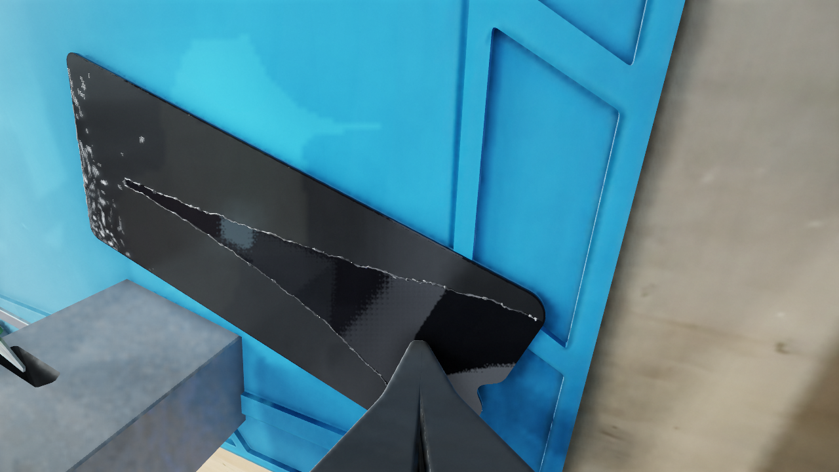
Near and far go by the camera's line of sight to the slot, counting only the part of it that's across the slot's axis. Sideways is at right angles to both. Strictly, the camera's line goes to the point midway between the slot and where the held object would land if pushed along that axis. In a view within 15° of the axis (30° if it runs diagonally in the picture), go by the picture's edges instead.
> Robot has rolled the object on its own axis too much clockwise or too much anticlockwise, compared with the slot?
clockwise

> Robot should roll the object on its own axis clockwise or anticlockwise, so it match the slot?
anticlockwise

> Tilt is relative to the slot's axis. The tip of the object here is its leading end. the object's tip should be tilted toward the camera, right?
yes

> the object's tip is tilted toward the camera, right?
no

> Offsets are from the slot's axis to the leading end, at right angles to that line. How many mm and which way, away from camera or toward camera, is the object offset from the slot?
1 mm toward the camera.

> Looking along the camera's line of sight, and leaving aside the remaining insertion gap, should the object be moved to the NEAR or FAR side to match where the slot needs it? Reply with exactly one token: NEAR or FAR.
FAR

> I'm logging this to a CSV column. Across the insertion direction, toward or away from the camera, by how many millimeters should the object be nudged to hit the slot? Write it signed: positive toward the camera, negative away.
-1

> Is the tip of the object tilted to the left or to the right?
The tip is tilted to the right.

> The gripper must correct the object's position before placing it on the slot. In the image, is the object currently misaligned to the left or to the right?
To the left

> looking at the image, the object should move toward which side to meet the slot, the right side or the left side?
the right side

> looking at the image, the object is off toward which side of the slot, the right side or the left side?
the left side
